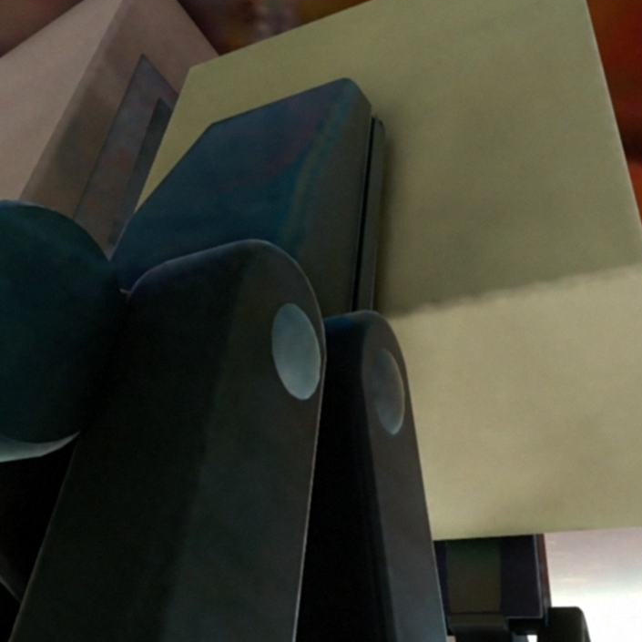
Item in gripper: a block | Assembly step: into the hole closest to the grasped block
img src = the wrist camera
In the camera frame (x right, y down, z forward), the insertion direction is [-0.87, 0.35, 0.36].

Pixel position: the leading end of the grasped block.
[250, 313]
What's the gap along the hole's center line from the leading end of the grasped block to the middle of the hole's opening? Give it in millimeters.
9.7 mm
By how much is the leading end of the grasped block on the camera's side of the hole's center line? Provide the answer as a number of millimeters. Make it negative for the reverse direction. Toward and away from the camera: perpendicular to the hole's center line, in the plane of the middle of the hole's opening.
14.8
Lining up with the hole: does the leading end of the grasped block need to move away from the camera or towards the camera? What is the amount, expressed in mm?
14.8 mm away
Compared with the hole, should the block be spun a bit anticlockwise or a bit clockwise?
clockwise
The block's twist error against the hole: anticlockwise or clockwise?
The twist error is anticlockwise.
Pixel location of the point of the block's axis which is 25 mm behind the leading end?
[388, 284]
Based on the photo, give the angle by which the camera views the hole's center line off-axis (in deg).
60
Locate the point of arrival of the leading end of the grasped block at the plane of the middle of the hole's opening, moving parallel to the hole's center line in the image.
[204, 332]
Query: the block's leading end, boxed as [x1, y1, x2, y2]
[67, 65, 339, 549]
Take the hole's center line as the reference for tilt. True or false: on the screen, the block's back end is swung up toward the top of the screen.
False
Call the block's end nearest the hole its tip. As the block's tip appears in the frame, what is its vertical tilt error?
Tip tilted up
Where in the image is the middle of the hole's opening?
[236, 298]
